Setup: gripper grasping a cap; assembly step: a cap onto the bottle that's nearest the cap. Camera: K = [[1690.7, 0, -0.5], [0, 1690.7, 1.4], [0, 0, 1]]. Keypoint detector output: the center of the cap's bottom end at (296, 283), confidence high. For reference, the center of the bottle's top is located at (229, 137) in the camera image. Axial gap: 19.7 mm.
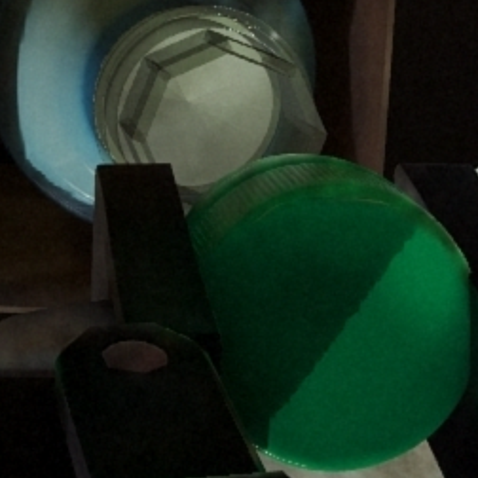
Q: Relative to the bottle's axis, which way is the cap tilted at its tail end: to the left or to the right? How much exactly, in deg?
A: Left, 1°

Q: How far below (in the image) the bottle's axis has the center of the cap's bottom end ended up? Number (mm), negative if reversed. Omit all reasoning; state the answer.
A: 11.2

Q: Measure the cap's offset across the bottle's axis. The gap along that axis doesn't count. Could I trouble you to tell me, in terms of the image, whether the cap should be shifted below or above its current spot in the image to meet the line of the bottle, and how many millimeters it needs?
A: Above, 11.2 mm
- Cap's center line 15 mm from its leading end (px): (329, 321)
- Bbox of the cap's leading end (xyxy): [165, 153, 426, 412]
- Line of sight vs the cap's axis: 16°
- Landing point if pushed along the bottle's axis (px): (258, 241)
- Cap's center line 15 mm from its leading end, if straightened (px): (331, 322)
